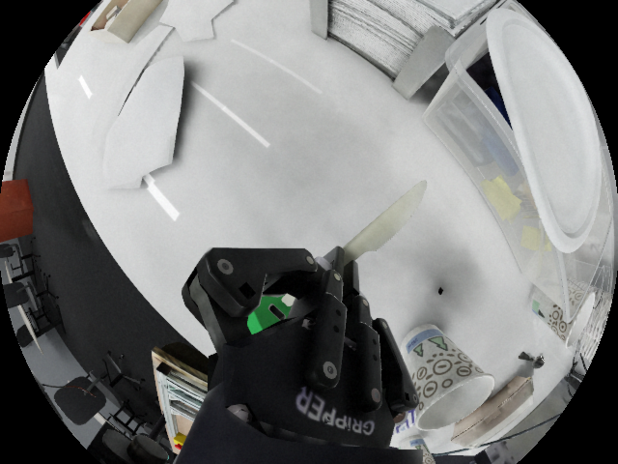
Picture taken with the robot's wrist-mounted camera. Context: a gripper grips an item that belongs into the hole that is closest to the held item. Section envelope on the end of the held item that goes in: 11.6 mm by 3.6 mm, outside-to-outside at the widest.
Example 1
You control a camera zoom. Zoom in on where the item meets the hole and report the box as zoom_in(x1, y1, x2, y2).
zoom_in(230, 260, 330, 360)
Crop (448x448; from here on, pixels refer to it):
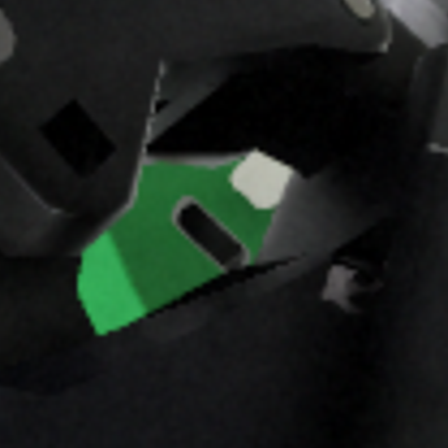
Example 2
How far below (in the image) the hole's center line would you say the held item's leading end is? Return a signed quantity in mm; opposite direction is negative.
-2.9
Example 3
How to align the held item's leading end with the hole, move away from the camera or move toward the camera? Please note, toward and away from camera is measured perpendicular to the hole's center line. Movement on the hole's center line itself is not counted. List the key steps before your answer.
Leading end at x=246, y=192, hole at x=211, y=237
Gap along the axis ≈ 9.7 mm
Pushed straight in, it lands at x=216, y=215
Its miss has a component of 17.8 px away from the camera
Scale that way ≈ 3.29 px/mm
Offset = 17.8 / 3.29 = 5.4 mm
Answer: Toward
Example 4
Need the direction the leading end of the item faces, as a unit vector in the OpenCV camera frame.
[-0.68, 0.63, 0.38]
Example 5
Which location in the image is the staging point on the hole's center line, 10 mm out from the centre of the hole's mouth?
x=242, y=214
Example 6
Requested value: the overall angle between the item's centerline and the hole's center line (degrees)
1°
